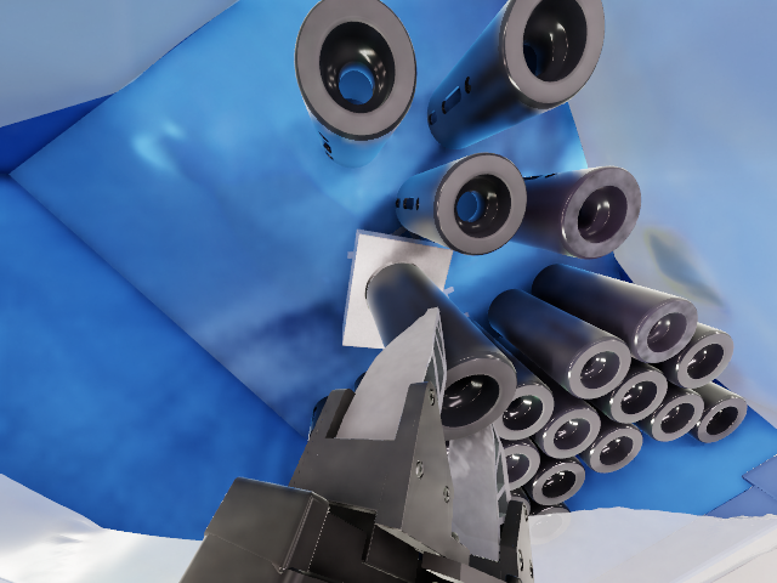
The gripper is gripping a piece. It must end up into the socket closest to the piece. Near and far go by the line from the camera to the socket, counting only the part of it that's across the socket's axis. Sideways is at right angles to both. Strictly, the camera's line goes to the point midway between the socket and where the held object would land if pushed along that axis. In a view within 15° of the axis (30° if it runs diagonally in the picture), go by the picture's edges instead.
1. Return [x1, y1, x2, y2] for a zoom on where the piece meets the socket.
[320, 190, 580, 450]
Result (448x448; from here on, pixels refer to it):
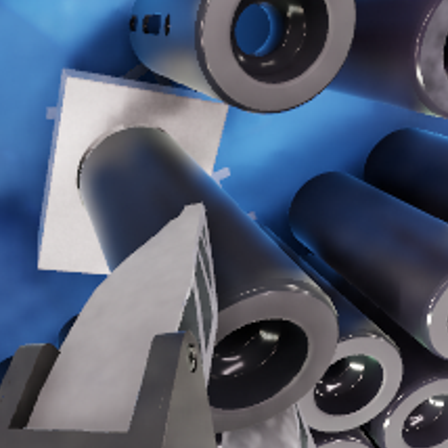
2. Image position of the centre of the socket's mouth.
[133, 179]
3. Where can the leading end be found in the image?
[134, 178]
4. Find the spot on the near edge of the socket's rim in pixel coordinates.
[104, 131]
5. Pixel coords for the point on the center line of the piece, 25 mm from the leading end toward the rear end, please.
[150, 204]
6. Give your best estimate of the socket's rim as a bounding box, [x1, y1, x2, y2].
[76, 123, 188, 231]
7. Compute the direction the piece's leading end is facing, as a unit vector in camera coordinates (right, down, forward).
[-0.24, -0.43, 0.87]
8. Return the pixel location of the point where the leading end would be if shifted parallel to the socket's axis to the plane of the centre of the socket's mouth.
[131, 173]
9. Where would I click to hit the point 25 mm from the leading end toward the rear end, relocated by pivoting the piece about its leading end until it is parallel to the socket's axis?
[145, 197]
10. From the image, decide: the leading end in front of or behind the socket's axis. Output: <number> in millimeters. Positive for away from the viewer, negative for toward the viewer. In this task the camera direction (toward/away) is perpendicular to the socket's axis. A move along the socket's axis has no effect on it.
-3.3
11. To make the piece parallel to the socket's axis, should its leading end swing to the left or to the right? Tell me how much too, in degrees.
0.6° right
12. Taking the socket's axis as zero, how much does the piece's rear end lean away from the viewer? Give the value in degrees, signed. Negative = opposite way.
9.0
